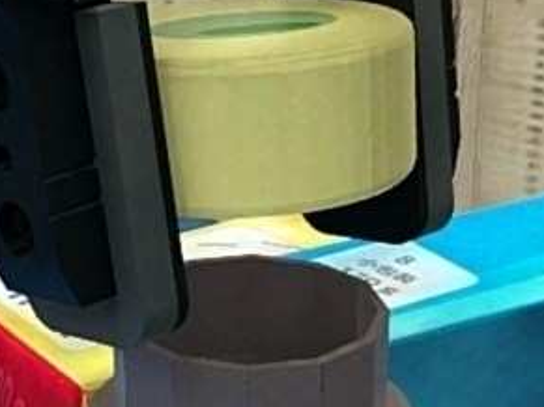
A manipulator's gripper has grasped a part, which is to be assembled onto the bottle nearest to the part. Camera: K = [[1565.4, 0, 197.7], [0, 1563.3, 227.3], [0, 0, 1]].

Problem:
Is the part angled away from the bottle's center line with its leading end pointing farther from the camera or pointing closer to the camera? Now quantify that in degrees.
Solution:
4 degrees closer

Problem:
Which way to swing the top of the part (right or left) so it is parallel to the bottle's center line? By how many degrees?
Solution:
3 degrees right

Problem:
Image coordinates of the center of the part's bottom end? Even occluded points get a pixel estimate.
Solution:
(248, 171)

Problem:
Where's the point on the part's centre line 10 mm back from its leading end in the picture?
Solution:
(244, 90)

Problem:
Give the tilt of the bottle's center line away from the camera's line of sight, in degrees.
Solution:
65

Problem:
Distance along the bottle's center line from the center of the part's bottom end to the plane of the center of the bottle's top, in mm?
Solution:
18 mm

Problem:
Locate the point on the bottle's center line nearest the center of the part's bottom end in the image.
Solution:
(251, 173)

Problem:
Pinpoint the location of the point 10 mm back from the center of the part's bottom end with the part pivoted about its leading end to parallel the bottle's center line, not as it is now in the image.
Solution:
(249, 92)

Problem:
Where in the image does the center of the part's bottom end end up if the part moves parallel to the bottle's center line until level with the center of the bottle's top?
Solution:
(247, 305)
